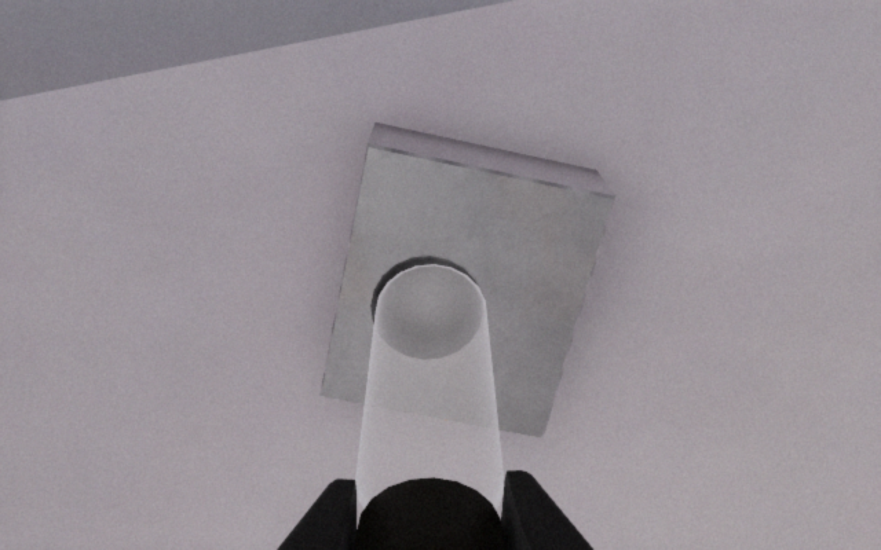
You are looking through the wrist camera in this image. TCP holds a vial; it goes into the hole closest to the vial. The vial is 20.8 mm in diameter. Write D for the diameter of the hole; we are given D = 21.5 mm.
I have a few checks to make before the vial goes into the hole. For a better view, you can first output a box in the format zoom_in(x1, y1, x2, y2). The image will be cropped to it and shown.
zoom_in(160, 50, 660, 550)
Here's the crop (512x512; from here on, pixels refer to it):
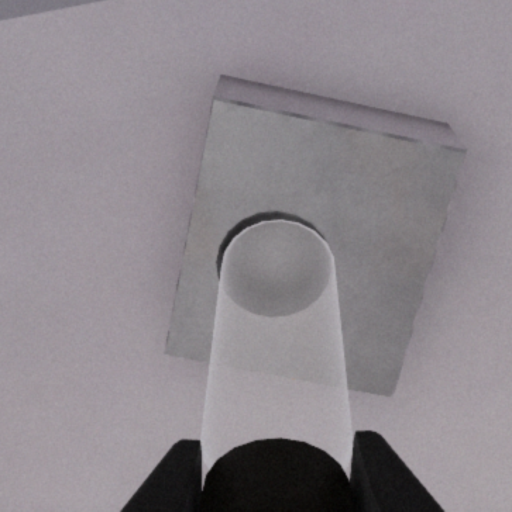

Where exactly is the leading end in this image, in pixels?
(278, 266)

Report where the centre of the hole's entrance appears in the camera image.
(274, 265)

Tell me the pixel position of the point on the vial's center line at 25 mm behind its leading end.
(277, 345)

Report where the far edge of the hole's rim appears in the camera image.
(272, 317)

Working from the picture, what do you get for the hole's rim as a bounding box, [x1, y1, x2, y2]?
[216, 211, 331, 317]

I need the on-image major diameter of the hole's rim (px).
116

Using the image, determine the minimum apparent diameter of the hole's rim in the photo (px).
105

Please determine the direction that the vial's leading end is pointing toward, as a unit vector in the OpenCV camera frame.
[-0.01, -0.48, 0.88]

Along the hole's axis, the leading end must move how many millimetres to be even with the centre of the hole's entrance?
1.9 mm

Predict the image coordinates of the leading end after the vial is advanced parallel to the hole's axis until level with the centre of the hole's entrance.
(278, 262)

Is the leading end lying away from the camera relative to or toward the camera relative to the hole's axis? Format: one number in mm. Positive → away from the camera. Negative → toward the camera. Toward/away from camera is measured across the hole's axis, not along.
-0.7

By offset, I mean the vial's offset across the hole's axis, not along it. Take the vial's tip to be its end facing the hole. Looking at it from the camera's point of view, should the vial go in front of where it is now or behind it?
behind

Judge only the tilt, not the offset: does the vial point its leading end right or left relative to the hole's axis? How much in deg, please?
0 degrees

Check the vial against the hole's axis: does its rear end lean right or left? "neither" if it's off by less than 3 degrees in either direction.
neither

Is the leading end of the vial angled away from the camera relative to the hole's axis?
no
